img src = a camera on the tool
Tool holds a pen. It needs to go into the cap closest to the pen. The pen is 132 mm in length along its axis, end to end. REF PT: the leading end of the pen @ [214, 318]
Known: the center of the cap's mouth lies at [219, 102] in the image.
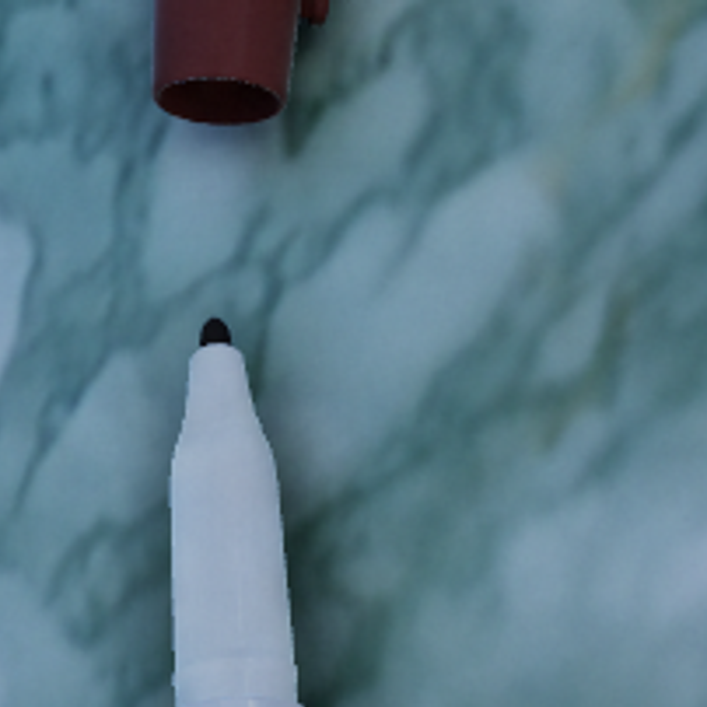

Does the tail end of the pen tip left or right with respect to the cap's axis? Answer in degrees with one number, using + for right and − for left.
7
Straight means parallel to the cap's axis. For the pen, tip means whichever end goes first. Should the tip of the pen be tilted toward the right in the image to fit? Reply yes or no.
yes
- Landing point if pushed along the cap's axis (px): [229, 115]
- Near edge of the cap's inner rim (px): [220, 79]
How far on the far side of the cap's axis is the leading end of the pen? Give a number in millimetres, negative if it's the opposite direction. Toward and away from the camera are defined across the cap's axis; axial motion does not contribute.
2.7
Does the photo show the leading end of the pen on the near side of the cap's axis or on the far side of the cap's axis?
Far side
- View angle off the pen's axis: 60 degrees
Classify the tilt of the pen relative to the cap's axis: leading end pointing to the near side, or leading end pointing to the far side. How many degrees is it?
18 degrees to the far side
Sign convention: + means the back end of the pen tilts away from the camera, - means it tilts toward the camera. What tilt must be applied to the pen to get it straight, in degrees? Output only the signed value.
+18
